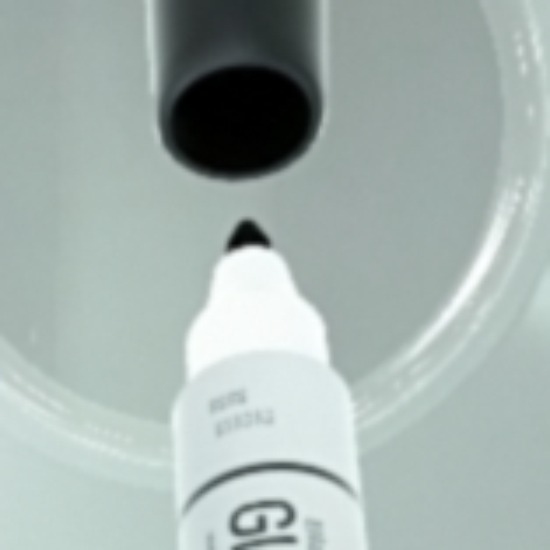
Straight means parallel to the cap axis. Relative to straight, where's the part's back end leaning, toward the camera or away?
It's leaning toward the camera.
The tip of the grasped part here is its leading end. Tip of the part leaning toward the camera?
No
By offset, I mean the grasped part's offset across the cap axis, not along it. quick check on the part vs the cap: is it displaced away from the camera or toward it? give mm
away from the camera, 4.1 mm
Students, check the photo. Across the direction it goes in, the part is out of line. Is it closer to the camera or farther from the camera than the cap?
Farther
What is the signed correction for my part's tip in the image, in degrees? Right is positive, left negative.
2°
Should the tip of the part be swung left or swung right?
It should be swung right.
